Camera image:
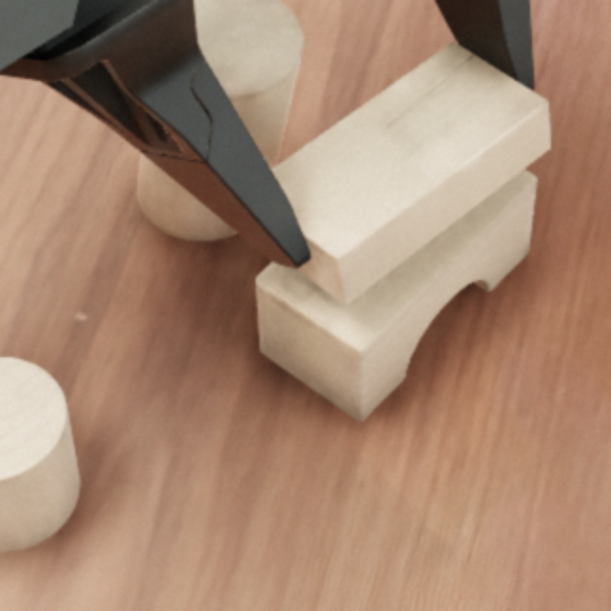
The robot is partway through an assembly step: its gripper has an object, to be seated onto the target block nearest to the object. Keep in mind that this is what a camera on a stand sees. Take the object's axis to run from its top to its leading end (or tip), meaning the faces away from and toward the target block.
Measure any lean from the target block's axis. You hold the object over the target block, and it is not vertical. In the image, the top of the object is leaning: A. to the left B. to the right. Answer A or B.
A
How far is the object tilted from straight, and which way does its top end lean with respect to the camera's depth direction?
6.3 degrees, top end away from the camera
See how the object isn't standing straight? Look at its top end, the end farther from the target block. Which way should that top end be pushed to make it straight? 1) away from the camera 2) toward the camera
2
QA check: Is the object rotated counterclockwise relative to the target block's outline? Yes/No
No
